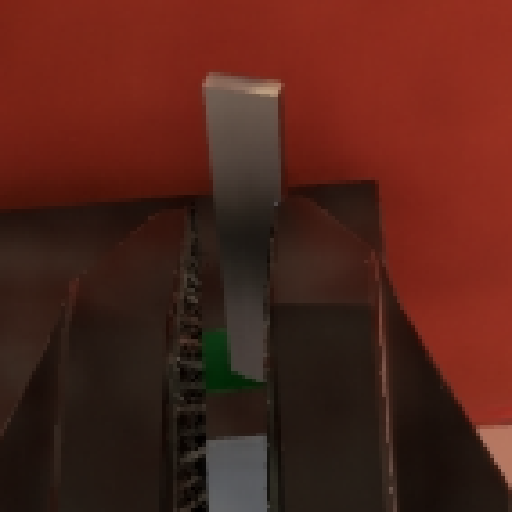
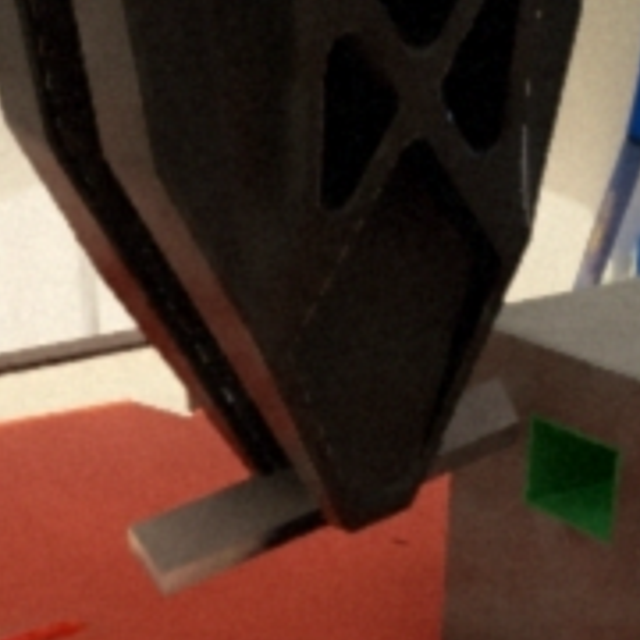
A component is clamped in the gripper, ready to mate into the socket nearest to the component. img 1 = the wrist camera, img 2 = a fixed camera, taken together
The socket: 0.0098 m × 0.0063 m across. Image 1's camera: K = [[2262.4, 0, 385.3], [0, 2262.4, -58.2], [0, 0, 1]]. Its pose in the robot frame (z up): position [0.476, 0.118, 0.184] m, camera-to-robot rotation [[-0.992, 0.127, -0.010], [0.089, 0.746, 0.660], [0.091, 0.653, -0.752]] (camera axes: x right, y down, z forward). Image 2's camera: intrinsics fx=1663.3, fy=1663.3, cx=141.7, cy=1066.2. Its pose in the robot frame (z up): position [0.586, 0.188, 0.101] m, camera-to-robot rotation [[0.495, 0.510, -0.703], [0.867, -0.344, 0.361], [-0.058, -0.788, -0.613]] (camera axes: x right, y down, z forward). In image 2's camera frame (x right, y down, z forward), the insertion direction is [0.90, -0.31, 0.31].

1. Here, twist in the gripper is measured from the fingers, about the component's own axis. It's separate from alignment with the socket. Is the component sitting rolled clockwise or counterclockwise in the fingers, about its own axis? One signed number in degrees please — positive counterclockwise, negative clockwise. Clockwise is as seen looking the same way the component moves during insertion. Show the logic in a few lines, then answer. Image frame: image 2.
Across its leading end, its midline runs from [513, 415] to [515, 393]
Square in the fingers, that would run from [515, 417] to [514, 391]
So it's rolled about 15° clockwise
Final answer: -15
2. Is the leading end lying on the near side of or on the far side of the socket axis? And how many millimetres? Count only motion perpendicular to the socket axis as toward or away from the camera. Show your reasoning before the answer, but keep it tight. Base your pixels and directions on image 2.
Image 2: leading end at [514, 404], socket at [570, 477]
Image 1: leading end at [267, 382], socket at [219, 360]
Let g be the gap along the axis, d the offset away from image 2's camera, and s the offset downward in image 2
s ≈ -5.9 mm
In image 2 it looks 3.1 mm out along the axis: 0.8 g + 0.6 d + 0.02 s = 3.1
In image 1 it looks 3.9 mm across the axis (right is positive): 0.94 d - 0.33 s = 3.9
Solving: g = 2.5 mm, d = 2.1 mm
Final answer: 2.1 mm to the far side
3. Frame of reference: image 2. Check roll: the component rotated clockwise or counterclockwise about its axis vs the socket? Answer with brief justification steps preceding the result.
Across its leading end, its midline runs from [513, 415] to [515, 393]
Matched to the socket, that would run from [515, 417] to [513, 391]
So it's rolled about 16° clockwise
Final answer: Clockwise
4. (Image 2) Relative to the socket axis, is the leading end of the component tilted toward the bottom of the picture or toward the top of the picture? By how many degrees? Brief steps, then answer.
Leading end at [514, 404]
30 mm back along its center line: [155, 552]
If it were straight, that would be at [148, 485]
The difference has a component of 66.9 px toward the bottom of the picture
At about 15.2 px/mm, that's 66.9 / 15.2 = 4.4 mm
Its back end leans asin(4.4 / 30) = 8° that way, so its leading end points toward the top of the picture
Final answer: 8° up
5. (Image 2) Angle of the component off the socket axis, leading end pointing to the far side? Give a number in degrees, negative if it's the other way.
-4
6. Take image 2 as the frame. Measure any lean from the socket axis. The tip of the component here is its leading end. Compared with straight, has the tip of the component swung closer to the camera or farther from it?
closer
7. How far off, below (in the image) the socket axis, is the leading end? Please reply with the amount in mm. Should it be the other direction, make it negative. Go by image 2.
-5.9
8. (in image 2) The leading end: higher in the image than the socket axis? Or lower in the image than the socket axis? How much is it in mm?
5.9 mm higher
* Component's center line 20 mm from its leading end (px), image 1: [255, 196]
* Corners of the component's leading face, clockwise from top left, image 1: [244, 371], [296, 377], [291, 393], [238, 386]
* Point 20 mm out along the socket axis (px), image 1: [203, 205]
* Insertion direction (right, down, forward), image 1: [0.02, 0.75, 0.66]
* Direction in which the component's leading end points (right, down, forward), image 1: [0.02, 0.85, 0.52]
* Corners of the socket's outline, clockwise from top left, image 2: [533, 417], [617, 452], [607, 538], [527, 500]
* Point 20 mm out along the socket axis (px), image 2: [337, 533]
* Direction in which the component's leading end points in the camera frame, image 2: [0.88, -0.42, 0.20]
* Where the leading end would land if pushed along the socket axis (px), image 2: [542, 398]
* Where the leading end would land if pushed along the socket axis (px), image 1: [269, 400]
